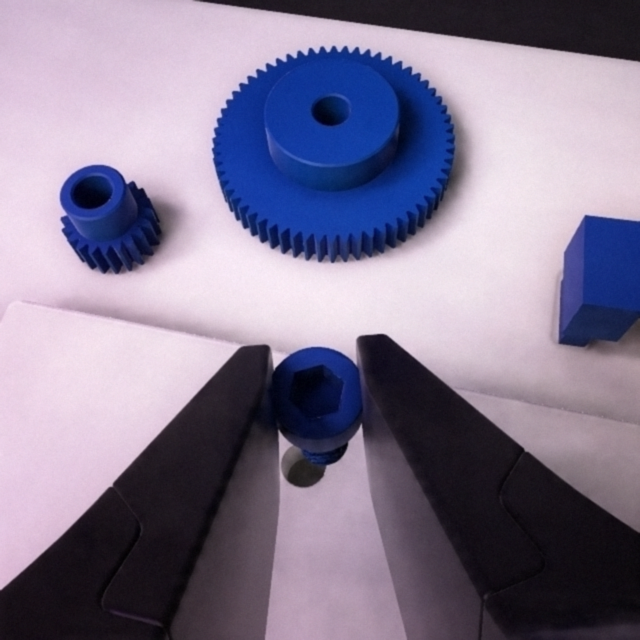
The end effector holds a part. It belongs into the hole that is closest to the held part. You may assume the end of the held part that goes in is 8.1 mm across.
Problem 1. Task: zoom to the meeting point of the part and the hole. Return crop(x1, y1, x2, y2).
crop(240, 340, 450, 550)
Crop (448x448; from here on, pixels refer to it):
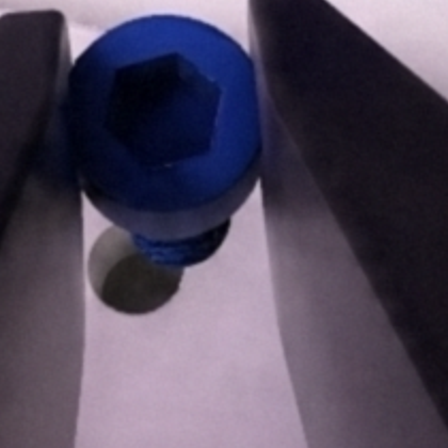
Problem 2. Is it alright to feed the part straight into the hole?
Not yet. Shift the part 5.0 mm left and 1.9 mm up in the image. Then push it straight in.
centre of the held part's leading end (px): [178, 216]
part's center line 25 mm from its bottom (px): [165, 124]
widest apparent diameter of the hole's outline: 95 px
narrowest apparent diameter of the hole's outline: 92 px
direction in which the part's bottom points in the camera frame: [0.04, 0.39, 0.92]
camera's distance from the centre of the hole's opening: 14.5 cm
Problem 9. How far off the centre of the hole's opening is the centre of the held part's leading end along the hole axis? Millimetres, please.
Can't tell exactly when looking along the axis: roughly 25 to 40 mm. A look from the side would settle it.
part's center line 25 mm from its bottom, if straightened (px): [164, 117]
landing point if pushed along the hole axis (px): [189, 285]
